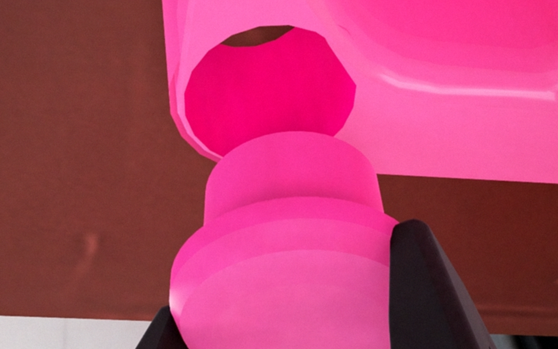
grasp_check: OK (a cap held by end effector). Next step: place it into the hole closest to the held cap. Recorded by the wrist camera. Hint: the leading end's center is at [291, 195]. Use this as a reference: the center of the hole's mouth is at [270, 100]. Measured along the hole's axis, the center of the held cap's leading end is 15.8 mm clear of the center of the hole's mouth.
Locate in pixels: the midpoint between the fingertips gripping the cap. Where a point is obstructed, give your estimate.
[306, 290]
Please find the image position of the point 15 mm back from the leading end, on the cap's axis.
[298, 289]
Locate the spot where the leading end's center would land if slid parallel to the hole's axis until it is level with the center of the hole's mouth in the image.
[274, 117]
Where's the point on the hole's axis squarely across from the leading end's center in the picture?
[287, 177]
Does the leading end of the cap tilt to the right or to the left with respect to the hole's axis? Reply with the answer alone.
Right
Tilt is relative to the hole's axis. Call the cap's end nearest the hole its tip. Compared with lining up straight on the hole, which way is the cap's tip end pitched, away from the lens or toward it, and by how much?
Toward the lens, 2.0°
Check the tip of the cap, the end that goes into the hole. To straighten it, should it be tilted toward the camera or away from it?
Away from it
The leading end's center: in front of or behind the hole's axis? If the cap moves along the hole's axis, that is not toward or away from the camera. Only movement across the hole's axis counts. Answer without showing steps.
Behind
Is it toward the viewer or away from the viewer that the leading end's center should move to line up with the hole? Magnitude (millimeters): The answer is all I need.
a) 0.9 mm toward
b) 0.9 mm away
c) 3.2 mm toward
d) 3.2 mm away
c
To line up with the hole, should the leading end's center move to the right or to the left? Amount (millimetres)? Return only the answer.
Left, 0.1 mm
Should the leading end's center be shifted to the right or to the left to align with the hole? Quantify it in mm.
Left, 0.1 mm
